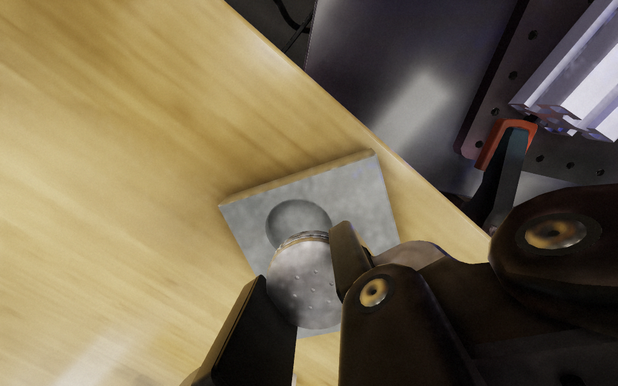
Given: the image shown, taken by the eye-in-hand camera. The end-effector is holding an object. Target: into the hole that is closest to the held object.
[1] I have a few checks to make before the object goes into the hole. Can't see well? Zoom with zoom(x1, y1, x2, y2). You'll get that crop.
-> zoom(210, 130, 430, 350)
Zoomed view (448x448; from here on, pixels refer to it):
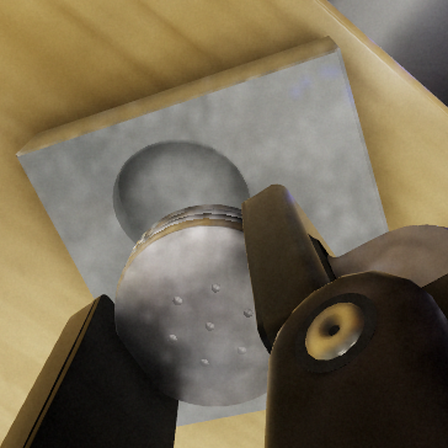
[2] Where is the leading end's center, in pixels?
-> (212, 291)
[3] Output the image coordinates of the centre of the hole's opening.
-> (180, 204)
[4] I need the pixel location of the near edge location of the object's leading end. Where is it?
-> (227, 205)
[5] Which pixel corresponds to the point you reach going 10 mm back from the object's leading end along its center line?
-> (210, 323)
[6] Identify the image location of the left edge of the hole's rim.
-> (112, 193)
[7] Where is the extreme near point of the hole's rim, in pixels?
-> (189, 140)
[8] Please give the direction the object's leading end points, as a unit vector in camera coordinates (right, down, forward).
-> [0.06, -0.15, 0.99]
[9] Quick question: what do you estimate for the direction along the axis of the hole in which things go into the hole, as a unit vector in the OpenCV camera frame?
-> [0.07, -0.37, 0.93]
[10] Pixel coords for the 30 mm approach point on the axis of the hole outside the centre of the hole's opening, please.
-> (164, 280)
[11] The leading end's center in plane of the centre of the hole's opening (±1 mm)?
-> no
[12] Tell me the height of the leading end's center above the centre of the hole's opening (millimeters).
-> 42.7
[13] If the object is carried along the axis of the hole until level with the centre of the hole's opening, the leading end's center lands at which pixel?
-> (221, 175)
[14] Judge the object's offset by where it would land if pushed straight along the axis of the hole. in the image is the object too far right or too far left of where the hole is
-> too far right
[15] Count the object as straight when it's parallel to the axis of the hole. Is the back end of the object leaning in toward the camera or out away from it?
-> toward
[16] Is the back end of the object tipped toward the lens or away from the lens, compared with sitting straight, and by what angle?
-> Toward the lens, 13°
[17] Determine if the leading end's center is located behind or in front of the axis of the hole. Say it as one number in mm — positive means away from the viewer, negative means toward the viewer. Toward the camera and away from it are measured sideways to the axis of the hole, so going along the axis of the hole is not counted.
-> -10.1
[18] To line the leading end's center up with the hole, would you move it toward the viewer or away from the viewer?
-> away
